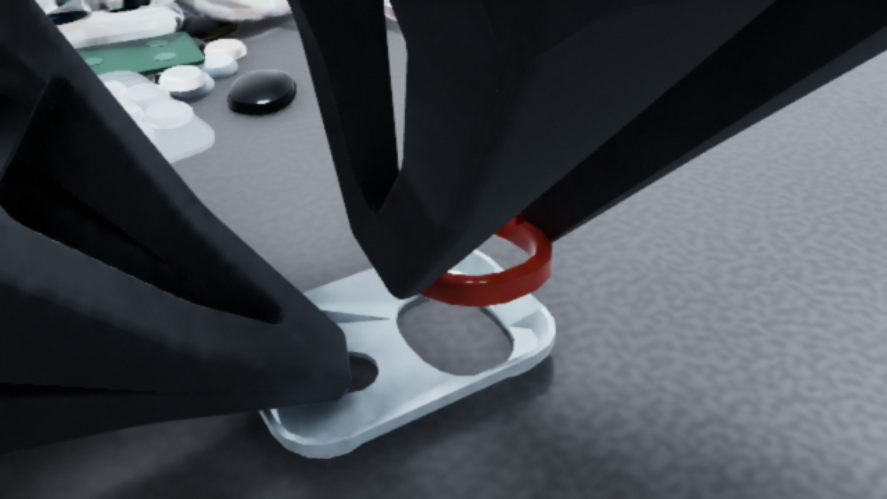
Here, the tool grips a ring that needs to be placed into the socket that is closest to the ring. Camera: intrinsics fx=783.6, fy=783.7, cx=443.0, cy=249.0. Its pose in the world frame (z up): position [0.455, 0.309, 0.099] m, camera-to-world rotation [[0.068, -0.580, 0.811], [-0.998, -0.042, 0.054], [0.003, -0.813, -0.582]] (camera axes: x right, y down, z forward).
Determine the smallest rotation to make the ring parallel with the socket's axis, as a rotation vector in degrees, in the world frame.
[4, -8, 0]
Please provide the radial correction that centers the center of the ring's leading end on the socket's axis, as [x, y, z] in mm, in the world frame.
[8.8, 12.4, 0.0]
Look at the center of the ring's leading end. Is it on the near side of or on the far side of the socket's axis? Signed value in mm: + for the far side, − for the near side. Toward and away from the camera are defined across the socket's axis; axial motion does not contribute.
-9.9
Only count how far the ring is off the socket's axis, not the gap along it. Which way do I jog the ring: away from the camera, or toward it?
away
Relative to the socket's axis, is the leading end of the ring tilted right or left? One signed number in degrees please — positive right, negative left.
4
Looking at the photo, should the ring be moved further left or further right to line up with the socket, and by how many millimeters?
Further left, 11.5 mm
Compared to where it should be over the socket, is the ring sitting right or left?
right
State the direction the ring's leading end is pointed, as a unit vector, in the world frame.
[-0.14, -0.08, -0.99]
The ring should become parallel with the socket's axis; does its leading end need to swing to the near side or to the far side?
Far side
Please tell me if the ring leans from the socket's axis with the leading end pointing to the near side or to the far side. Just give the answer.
Near side
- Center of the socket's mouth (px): [393, 332]
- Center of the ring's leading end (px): [464, 260]
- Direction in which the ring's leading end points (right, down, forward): [0.06, 0.89, 0.46]
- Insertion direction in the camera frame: [0.00, 0.81, 0.58]
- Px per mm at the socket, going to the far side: 3.8
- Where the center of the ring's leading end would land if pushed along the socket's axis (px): [461, 371]
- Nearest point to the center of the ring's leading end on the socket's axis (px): [388, 224]
